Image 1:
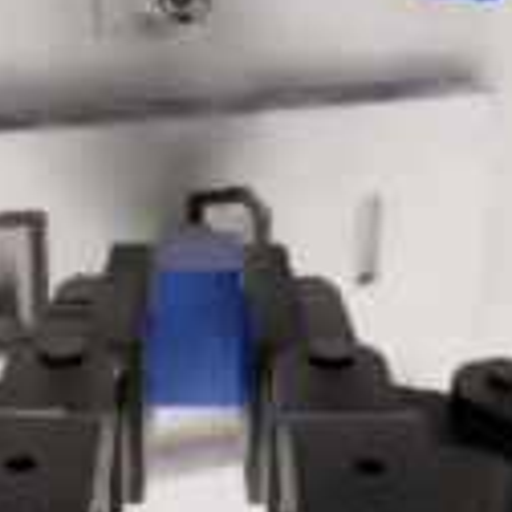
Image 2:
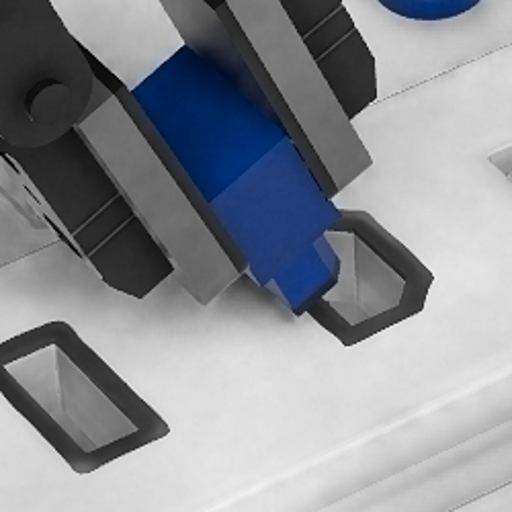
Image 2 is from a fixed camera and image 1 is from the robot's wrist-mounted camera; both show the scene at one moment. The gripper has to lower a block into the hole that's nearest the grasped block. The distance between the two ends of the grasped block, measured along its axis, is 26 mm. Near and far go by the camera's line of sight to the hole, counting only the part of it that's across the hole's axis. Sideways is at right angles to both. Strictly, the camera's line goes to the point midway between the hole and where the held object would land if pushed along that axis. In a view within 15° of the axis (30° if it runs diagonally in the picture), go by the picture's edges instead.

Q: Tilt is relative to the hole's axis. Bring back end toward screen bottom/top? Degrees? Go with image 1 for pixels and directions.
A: Toward screen top, 15°
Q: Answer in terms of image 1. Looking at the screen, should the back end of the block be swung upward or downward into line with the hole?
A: upward
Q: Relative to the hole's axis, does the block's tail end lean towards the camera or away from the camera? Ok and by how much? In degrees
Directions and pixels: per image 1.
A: Towards, 17 deg
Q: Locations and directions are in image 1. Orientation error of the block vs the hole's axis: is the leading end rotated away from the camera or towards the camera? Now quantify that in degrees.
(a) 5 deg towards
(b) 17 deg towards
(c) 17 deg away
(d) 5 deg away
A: c
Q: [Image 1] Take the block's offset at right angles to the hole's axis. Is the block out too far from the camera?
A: No
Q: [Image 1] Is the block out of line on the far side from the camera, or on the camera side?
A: On the camera side, 5.8 mm.
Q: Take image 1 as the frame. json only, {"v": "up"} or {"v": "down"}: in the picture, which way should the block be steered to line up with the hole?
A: {"v": "up"}
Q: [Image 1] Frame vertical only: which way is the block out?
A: Toward the bottom
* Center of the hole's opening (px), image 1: (229,257)
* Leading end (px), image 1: (198,272)
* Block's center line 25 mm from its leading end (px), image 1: (197,337)
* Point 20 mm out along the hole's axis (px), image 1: (284,300)
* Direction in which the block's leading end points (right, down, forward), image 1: [0.03, -0.18, 0.98]
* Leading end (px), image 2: (284,257)
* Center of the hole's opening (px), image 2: (344,268)
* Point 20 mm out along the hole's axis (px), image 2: (337,131)
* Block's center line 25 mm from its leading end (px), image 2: (200,129)
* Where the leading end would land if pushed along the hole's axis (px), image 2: (286,292)
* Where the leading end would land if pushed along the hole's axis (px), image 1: (186,261)
